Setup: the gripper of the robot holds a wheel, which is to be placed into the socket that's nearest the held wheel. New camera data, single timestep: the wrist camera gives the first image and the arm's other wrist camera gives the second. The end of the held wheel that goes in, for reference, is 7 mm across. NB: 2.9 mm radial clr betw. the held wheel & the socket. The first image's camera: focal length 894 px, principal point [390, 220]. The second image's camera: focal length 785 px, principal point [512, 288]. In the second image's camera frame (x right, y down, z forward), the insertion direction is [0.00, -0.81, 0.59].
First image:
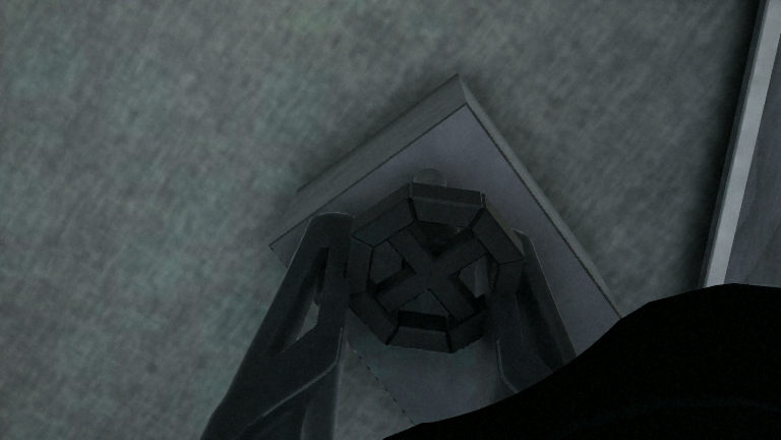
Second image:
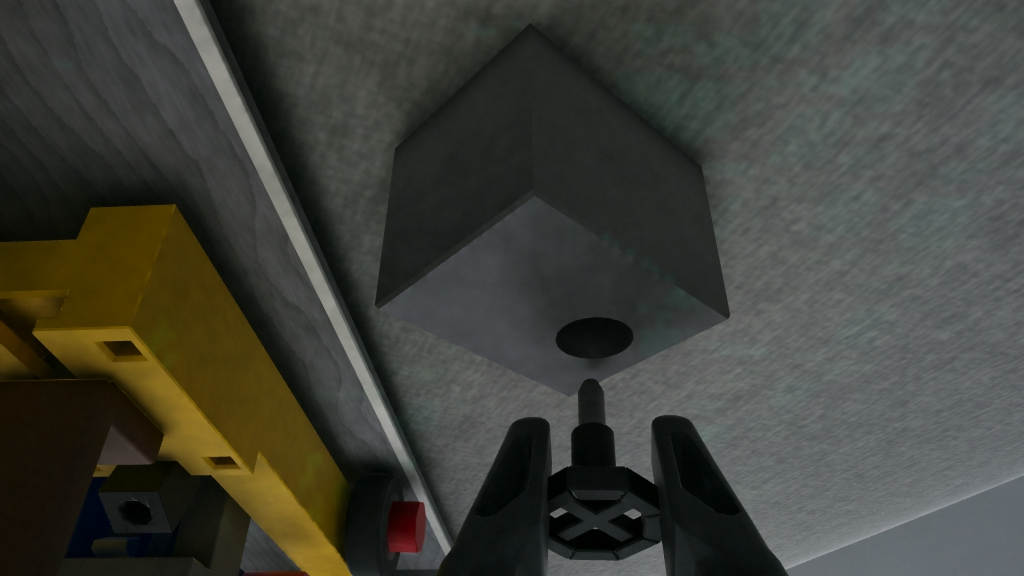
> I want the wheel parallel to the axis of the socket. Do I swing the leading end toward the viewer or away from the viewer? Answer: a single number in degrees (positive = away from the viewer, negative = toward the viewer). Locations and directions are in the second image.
-11.5
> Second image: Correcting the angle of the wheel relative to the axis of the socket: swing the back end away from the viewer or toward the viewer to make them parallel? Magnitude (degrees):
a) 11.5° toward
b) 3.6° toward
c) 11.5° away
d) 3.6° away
c
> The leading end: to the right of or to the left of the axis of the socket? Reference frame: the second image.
left
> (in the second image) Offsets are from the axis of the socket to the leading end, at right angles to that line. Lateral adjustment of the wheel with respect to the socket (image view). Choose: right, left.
Right
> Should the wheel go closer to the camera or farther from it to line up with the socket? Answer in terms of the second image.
Closer
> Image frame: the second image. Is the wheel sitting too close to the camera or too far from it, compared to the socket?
Too far
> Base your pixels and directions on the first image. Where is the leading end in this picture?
[429, 175]
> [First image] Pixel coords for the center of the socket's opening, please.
[415, 235]
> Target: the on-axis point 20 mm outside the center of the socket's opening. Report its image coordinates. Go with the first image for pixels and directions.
[415, 283]
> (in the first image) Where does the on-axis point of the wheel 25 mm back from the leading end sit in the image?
[431, 267]
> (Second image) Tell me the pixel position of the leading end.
[590, 382]
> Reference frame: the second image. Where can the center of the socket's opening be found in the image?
[594, 338]
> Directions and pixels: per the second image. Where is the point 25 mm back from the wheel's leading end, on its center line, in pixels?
[595, 510]
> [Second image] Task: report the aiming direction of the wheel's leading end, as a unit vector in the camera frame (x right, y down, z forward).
[0.04, -0.68, 0.73]
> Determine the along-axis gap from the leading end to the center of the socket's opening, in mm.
2.7 mm
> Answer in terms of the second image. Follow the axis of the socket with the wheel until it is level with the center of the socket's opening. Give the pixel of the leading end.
[589, 368]
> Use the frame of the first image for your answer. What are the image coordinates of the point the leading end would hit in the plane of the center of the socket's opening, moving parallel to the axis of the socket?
[429, 171]
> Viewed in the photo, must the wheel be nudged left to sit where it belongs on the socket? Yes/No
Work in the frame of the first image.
Yes
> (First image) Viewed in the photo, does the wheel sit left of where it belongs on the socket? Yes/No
No
